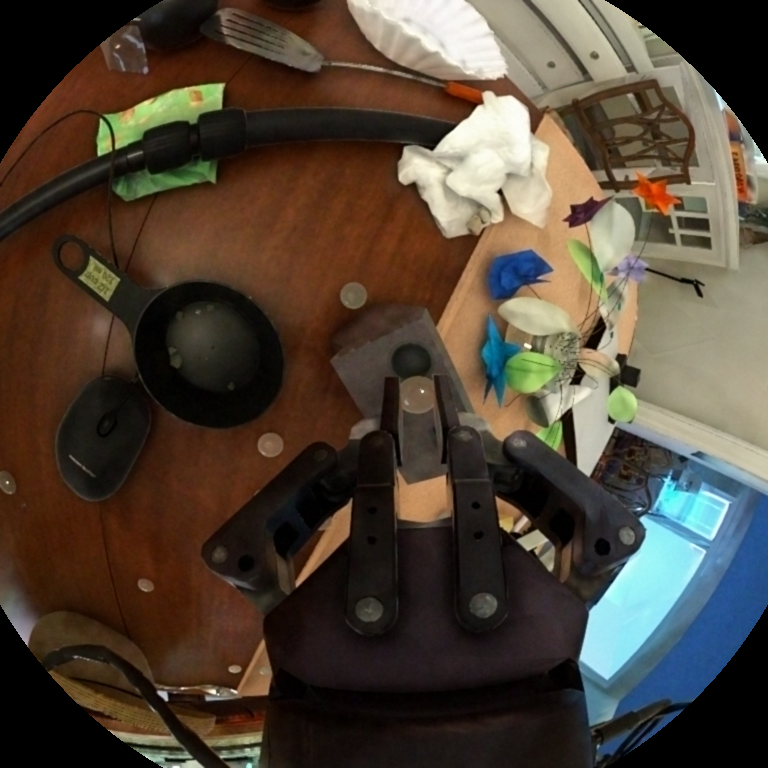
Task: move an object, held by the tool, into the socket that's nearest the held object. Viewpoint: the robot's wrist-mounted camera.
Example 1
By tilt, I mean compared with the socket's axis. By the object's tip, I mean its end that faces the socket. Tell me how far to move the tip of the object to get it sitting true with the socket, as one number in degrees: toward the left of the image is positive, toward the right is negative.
-10°
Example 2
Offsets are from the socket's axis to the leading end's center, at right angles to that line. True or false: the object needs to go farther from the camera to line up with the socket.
False
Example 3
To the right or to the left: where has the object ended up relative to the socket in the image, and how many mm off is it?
To the right, 7 mm
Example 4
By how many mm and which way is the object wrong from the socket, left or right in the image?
7 mm right
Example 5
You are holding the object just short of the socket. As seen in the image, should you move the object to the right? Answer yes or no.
No
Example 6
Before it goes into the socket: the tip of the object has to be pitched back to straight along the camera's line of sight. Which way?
Away from the lens
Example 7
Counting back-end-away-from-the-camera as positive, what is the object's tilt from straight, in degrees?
6 degrees
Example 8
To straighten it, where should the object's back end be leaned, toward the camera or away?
It should be leaned toward the camera.
